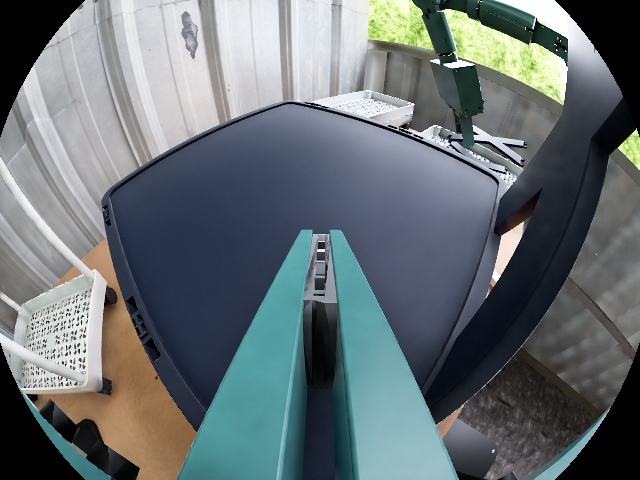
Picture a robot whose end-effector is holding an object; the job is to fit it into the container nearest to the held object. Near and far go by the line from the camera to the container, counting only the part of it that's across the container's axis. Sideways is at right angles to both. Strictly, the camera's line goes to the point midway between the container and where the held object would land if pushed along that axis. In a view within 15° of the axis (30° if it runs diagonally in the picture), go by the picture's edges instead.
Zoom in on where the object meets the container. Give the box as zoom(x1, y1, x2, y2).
zoom(380, 30, 590, 240)
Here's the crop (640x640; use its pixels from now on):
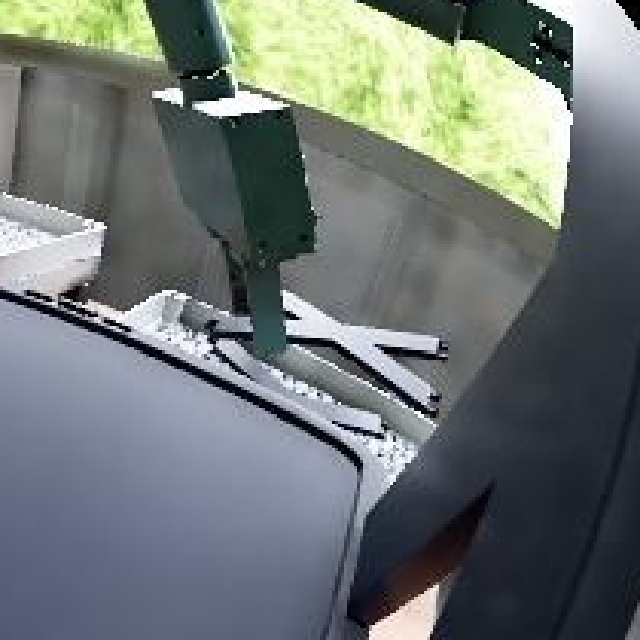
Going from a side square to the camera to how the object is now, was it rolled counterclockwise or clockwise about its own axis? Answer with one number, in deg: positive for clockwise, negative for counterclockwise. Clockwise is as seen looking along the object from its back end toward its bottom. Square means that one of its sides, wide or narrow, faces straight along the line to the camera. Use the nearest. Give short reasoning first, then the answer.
Across its bottom, its midline runs from (230, 307) to (442, 382)
Square to the camera, that would run from (227, 311) to (442, 376)
So it's rolled about 7° clockwise
=> 7
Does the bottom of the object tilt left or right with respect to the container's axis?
Right
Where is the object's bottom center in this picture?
(335, 340)
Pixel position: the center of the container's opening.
(298, 384)
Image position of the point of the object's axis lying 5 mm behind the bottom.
(336, 334)
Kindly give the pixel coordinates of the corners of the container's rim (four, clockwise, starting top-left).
(97, 334), (169, 289), (452, 437), (455, 528)
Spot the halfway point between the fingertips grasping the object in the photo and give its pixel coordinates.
(261, 339)
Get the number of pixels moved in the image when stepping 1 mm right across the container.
1.3
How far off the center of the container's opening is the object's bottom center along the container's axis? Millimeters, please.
Hard to tell at this size: probably 24 to 82 mm. A closer look would settle it.
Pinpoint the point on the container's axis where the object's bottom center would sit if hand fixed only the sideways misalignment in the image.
(317, 334)
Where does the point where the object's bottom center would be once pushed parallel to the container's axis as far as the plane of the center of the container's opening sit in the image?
(316, 389)
